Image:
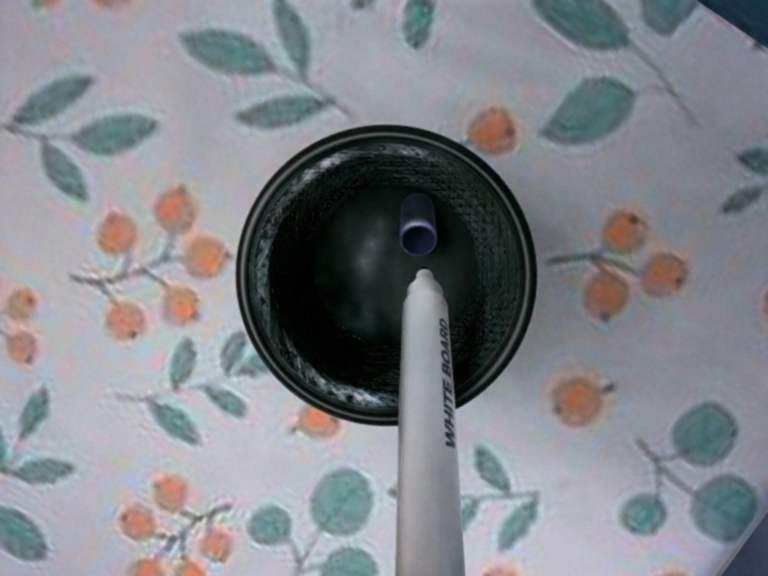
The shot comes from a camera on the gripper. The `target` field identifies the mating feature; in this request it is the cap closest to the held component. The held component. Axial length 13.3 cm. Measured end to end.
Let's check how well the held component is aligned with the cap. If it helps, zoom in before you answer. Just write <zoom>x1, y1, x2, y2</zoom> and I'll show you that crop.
<zoom>370, 190, 500, 320</zoom>
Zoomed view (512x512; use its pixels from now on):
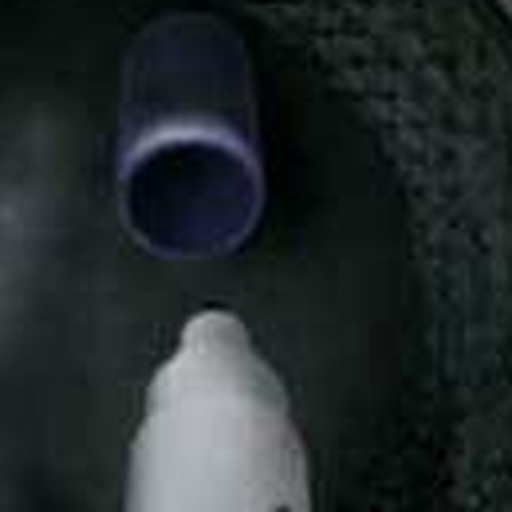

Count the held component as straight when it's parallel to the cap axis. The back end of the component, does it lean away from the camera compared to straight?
No

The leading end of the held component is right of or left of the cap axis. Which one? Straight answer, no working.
right

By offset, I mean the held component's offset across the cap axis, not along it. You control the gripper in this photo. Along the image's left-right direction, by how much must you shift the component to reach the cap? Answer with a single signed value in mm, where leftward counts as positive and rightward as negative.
+2 mm

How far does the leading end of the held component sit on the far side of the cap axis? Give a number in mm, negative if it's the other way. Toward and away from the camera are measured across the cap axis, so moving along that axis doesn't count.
-2

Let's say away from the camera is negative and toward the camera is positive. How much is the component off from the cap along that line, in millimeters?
+2 mm

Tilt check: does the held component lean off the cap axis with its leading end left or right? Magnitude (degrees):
right, 1°
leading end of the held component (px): (213, 306)
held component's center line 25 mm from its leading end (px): (216, 457)
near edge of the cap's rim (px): (187, 144)
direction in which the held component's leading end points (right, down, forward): [0.05, -0.56, 0.82]
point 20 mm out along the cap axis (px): (193, 305)
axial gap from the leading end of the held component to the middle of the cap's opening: 23 mm
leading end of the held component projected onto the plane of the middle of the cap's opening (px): (208, 184)
